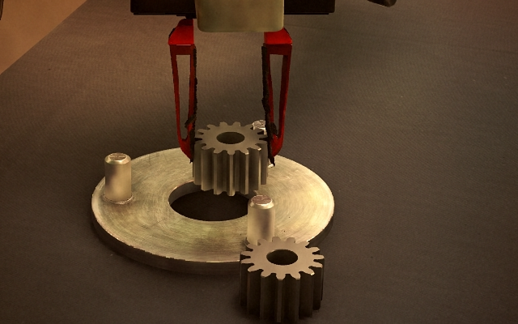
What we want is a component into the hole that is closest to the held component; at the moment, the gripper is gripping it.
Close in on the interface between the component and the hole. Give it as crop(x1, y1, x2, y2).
crop(140, 40, 370, 270)
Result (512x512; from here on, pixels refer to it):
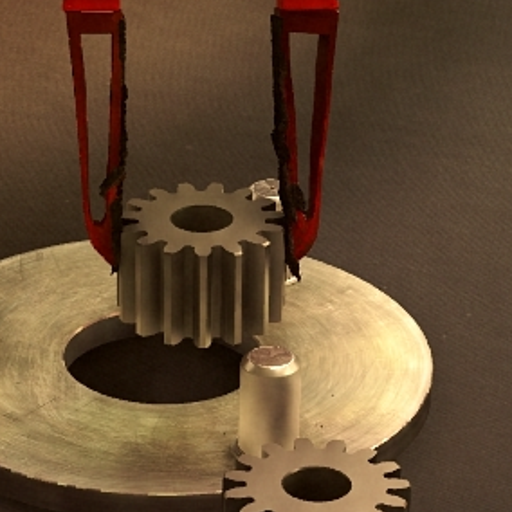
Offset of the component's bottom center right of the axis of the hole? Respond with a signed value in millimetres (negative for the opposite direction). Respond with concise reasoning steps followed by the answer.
Bottom at [201, 308], hole at [163, 354]
Gap along the axis ≈ 15.1 mm
Pushed straight in, it lands at [200, 361]
Its miss has a component of 37.2 px right
Scale that way ≈ 3.94 px/mm
Offset = 37.2 / 3.94 = 9.4 mm
So: 9.4
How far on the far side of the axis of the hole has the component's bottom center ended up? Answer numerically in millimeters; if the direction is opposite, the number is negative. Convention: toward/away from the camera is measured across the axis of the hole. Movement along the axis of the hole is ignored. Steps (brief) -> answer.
Bottom at [201, 308], hole at [163, 354]
Gap along the axis ≈ 15.1 mm
Pushed straight in, it lands at [200, 361]
Its miss has a component of 6.4 px closer to the camera
Scale that way ≈ 1.88 px/mm
Offset = 6.4 / 1.88 = 3.4 mm
So: -3.4
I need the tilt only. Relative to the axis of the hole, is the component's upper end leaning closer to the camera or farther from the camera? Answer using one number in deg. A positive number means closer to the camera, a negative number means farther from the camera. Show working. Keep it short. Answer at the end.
If it were straight, the component would be seen about 62° from end-on
It's seen about 62° from end-on
Its upper end leans 62 - 62 = 0°
So: 0
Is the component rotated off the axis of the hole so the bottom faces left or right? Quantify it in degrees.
1° right
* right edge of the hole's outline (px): [263, 356]
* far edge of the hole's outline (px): [164, 308]
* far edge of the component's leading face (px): [201, 270]
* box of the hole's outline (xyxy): [62, 308, 262, 403]
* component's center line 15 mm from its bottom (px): [201, 255]
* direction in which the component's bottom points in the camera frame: [-0.01, 0.89, 0.45]
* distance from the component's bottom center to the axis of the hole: 10.0 mm
